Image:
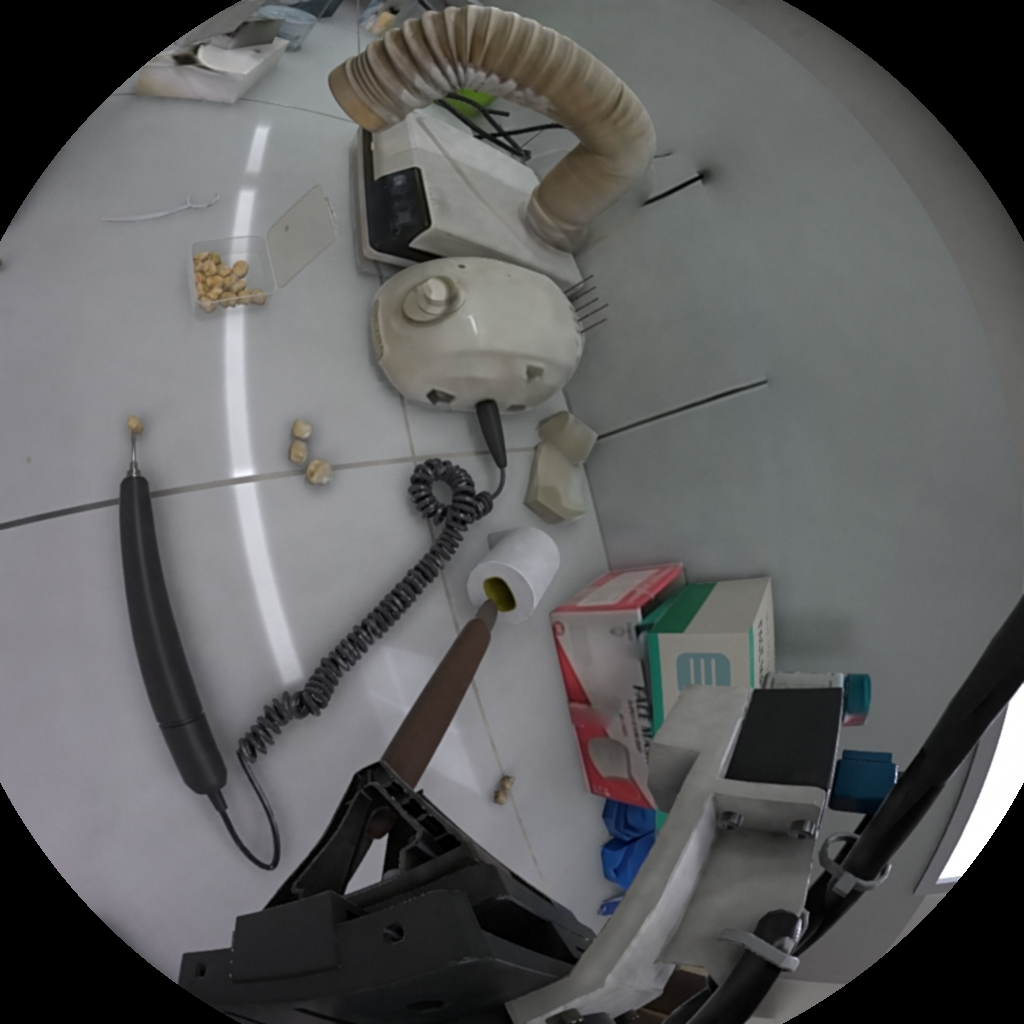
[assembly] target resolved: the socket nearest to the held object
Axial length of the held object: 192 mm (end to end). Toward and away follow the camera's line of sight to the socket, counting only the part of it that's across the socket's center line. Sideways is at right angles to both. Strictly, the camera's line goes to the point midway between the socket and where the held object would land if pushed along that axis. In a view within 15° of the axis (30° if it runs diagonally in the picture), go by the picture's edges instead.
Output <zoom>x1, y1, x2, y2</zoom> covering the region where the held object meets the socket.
<zoom>420, 530, 550, 660</zoom>
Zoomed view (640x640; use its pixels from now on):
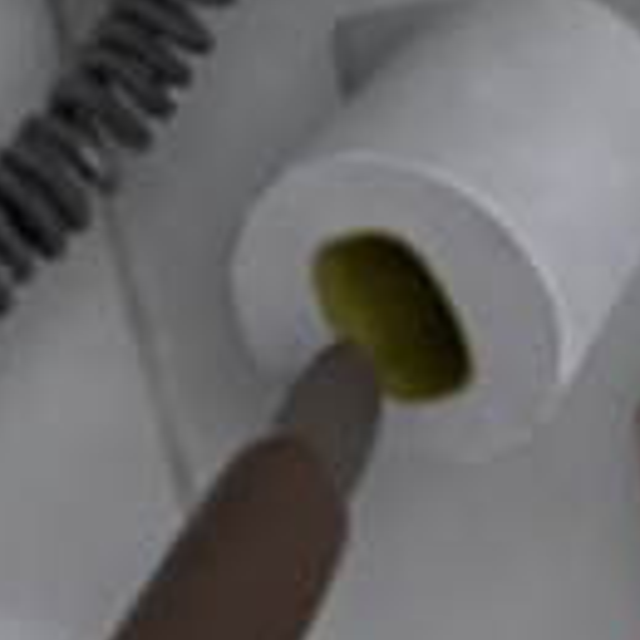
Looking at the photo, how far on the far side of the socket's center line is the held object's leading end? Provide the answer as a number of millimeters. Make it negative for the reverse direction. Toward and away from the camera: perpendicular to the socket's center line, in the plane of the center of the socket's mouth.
6.3
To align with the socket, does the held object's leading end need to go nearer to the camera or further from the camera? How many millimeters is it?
Nearer, 6.3 mm
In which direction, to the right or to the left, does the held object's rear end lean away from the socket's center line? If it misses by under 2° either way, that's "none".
Right
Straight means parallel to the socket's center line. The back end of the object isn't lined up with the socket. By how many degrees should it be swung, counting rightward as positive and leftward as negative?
-5°
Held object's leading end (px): (366, 363)
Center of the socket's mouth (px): (392, 318)
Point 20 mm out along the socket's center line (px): (322, 409)
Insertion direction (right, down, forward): [0.37, -0.34, 0.86]
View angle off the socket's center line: 40°
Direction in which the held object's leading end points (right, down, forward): [0.27, -0.37, 0.89]
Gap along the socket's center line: 2.3 mm
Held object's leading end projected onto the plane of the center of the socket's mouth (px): (373, 353)
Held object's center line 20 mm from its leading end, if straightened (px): (295, 456)
